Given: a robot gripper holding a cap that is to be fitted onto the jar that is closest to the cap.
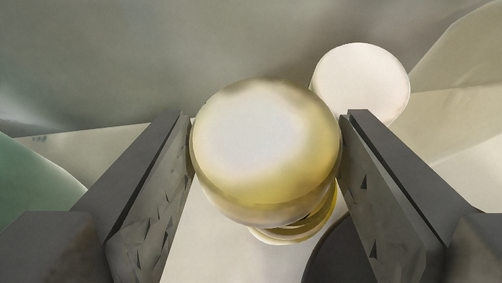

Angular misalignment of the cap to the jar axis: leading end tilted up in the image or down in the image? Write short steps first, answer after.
Leading end at [264, 163]
10 mm back along its center line: [265, 143]
If it were straight, that would be at [264, 150]
The difference has a component of 7.6 px up in the image
At about 4.49 px/mm, that's 7.6 / 4.49 = 1.7 mm
Its top leans asin(1.7 / 10) = 10° that way, so its leading end points down in the image
Final answer: down
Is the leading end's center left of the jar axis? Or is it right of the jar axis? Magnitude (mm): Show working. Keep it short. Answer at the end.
Leading end at [264, 163], jar at [289, 179]
Gap along the axis ≈ 15.3 mm
Pushed straight on, it lands at [263, 177]
Its miss has a component of 26.5 px left
Scale that way ≈ 3.45 px/mm
Offset = 26.5 / 3.45 = 7.7 mm
Final answer: left, 7.7 mm
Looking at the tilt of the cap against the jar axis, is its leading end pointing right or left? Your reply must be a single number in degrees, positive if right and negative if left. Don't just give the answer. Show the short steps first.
Leading end at [264, 163]
10 mm back along its center line: [265, 143]
If it were straight, that would be at [264, 150]
The difference has a component of 0.5 px right
At about 4.72 px/mm, that's 0.5 / 4.72 = 0.1 mm
Its top leans asin(0.1 / 10) = 1° that way, so its leading end points left
Final answer: -1
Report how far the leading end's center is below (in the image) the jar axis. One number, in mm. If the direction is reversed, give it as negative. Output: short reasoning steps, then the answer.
Leading end at [264, 163], jar at [289, 179]
Gap along the axis ≈ 15.3 mm
Pushed straight on, it lands at [263, 177]
Its miss has a component of 2.4 px up in the image
Scale that way ≈ 3.4 px/mm
Offset = 2.4 / 3.4 = 0.7 mm
Final answer: -0.7
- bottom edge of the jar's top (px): [291, 226]
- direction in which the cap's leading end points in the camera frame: [0.02, 0.49, 0.87]
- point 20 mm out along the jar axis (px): [298, 160]
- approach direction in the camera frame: [0.03, 0.33, 0.94]
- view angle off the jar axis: 13 degrees
